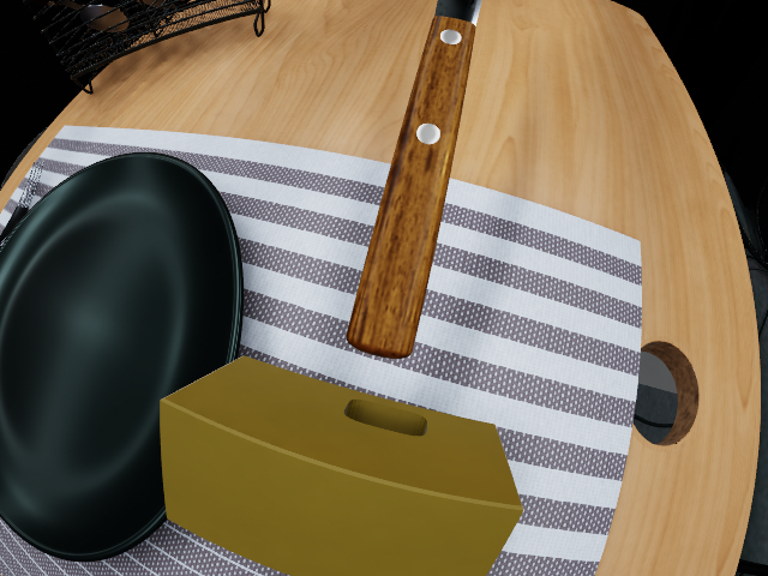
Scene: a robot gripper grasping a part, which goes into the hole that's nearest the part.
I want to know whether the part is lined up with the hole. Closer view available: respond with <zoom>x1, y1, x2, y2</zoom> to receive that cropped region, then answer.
<zoom>110, 110, 520, 520</zoom>
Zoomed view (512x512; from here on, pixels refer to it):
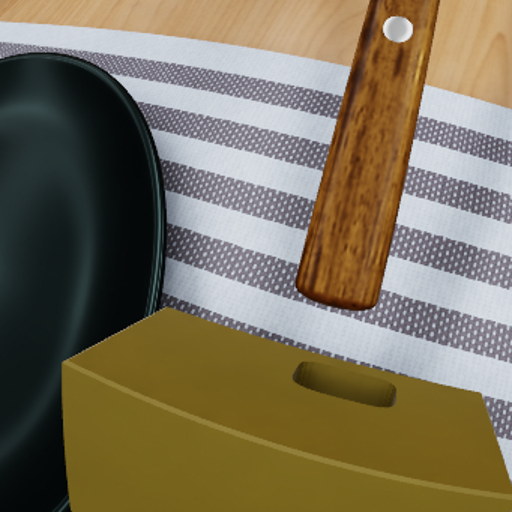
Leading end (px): (333, 306)
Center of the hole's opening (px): (345, 383)
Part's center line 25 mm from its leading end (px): (362, 184)
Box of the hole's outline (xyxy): [292, 361, 396, 407]
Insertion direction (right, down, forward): [-0.23, 0.97, 0.11]
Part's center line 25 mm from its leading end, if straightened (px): (362, 184)
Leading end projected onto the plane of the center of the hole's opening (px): (321, 357)
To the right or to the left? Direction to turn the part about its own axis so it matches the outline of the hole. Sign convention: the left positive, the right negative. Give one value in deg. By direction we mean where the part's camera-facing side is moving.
3
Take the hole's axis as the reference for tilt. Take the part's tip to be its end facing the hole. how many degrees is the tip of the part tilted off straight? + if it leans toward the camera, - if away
+7°
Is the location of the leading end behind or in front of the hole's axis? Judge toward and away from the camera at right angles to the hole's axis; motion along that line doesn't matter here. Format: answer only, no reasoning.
Behind
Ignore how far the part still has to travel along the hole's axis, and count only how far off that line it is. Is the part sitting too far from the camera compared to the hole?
Yes
